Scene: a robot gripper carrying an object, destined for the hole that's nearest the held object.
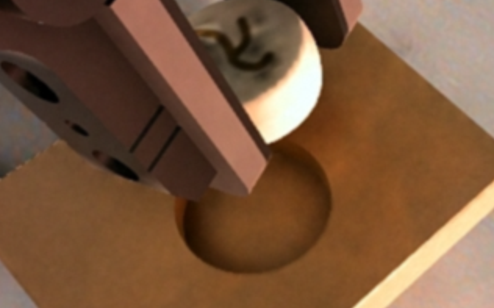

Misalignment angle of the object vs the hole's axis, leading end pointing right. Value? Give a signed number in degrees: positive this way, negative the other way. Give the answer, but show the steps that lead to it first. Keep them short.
Leading end at (253, 93)
10 mm back along its center line: (229, 49)
If it were straight, that would be at (242, 53)
The difference has a component of 11.1 px left
At about 6.88 px/mm, that's 11.1 / 6.88 = 1.6 mm
Its back end leans asin(1.6 / 10) = 9° that way, so its leading end points right
=> 9
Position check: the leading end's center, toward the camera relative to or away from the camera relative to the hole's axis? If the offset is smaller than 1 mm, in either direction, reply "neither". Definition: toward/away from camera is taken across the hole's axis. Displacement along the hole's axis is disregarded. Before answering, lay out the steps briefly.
Leading end at (253, 93), hole at (253, 201)
Gap along the axis ≈ 14.9 mm
Pushed straight in, it lands at (265, 141)
Its miss has a component of 53.8 px away from the camera
Scale that way ≈ 4.91 px/mm
Offset = 53.8 / 4.91 = 11.0 mm
=> away
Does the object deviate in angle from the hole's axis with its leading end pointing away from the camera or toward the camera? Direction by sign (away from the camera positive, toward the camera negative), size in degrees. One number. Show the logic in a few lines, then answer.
If it were straight, the object would be seen about 36° from end-on
It's seen about 45° from end-on
Its back end leans 45 - 36 = 9° away from the camera, so its leading end points toward the camera
=> -9
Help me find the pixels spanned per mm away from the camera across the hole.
5.1
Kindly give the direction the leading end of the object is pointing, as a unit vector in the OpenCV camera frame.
[0.14, 0.48, 0.87]
